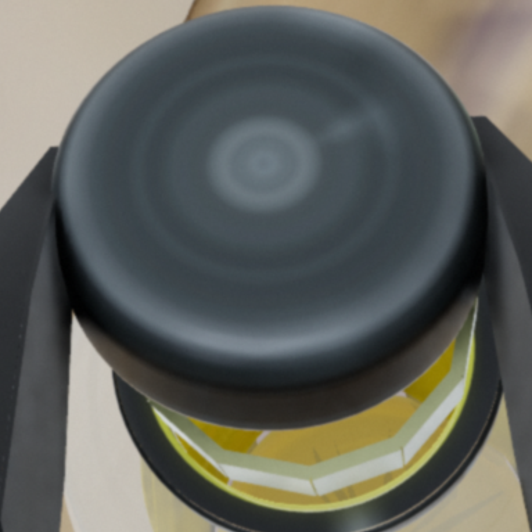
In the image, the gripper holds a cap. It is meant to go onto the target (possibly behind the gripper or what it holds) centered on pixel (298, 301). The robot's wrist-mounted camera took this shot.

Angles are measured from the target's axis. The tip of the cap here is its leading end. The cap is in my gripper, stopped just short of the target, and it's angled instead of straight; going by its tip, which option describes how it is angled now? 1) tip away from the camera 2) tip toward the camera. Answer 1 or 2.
2
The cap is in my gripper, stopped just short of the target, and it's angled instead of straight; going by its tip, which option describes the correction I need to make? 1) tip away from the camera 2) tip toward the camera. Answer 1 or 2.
1
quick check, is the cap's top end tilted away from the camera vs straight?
yes
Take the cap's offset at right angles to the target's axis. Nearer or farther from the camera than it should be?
farther
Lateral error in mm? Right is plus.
-0.7 mm
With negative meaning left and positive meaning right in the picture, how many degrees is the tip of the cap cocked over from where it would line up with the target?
-6°
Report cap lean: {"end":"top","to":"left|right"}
{"end":"top","to":"right"}
